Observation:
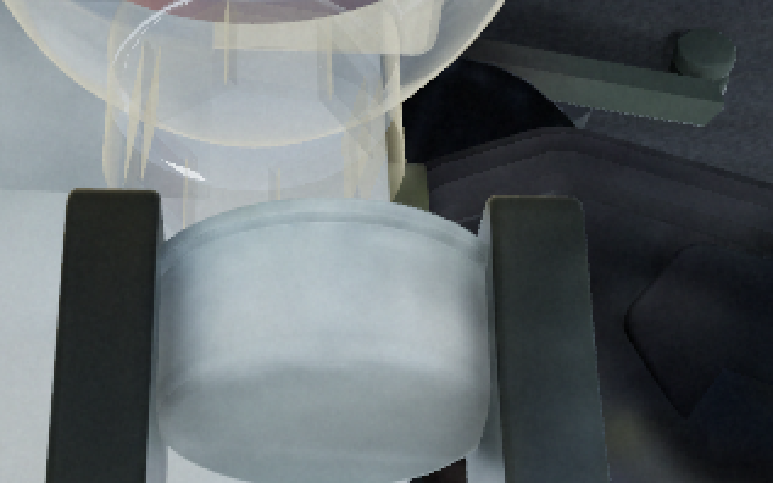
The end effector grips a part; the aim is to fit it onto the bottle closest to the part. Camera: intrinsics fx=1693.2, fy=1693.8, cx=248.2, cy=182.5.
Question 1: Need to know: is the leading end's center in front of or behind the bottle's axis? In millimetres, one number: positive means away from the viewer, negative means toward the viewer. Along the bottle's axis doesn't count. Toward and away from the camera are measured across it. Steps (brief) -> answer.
Leading end at (321, 288), bottle at (253, 169)
Gap along the axis ≈ 10.0 mm
Pushed straight on, it lands at (318, 194)
Its miss has a component of 26.2 px away from the viewer
Scale that way ≈ 7.87 px/mm
Offset = 26.2 / 7.87 = 3.3 mm
So: +3.3
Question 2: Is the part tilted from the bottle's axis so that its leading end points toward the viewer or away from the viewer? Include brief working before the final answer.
If it were straight, the part would be seen about 52° from end-on
It's seen about 62° from end-on
Its rear end leans 62 - 52 = 10° away from the viewer, so its leading end points toward the viewer
So: Toward
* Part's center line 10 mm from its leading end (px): (323, 402)
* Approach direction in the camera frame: [0.00, -0.75, 0.66]
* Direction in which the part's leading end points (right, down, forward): [0.01, -0.85, 0.53]
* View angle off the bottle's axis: 48°
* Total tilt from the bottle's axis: 10°
